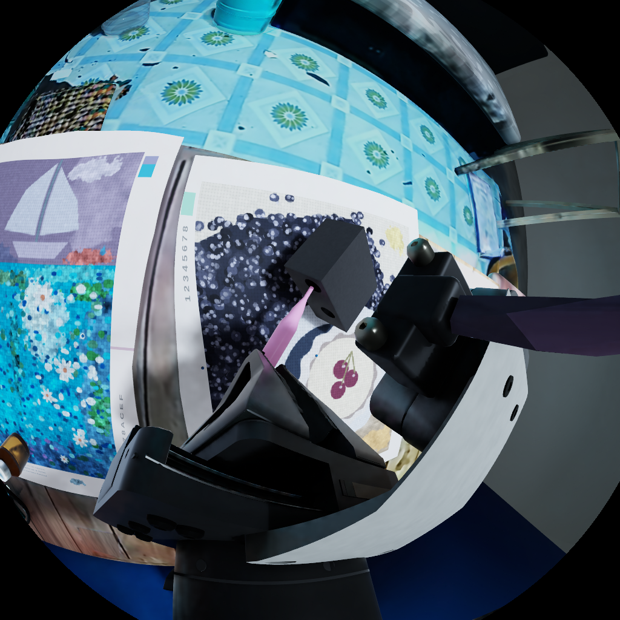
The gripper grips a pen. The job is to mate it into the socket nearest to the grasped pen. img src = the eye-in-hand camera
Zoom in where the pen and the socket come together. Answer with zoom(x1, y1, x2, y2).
zoom(250, 260, 350, 360)
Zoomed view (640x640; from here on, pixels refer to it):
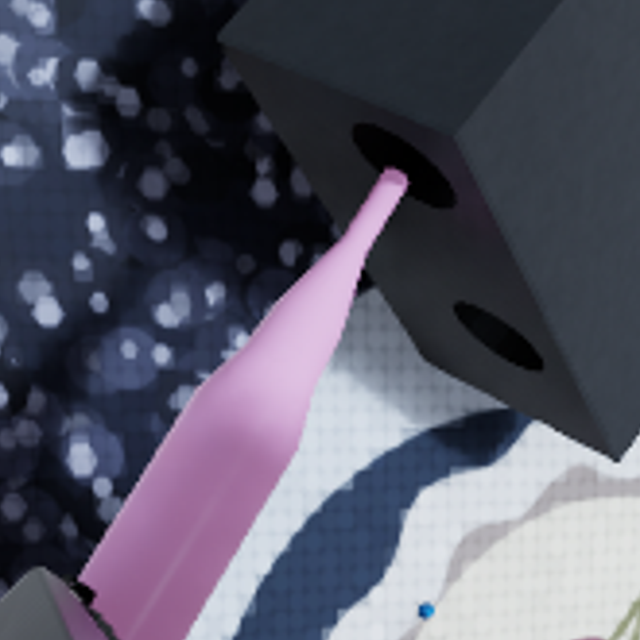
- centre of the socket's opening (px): (403, 166)
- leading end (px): (396, 177)
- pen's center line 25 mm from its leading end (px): (273, 378)
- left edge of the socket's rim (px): (351, 126)
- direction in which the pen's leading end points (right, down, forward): [0.47, -0.80, 0.37]
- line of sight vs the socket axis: 71 deg
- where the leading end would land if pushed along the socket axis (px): (404, 167)
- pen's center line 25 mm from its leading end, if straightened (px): (244, 368)
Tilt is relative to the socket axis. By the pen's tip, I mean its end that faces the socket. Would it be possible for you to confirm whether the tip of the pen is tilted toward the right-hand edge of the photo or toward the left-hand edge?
It is tilted toward the left-hand edge.
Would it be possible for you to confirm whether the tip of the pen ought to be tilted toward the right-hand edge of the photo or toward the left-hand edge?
It ought to be tilted toward the right-hand edge.
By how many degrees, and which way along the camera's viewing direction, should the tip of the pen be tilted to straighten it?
8° toward the camera
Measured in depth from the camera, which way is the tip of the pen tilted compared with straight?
Away from the camera
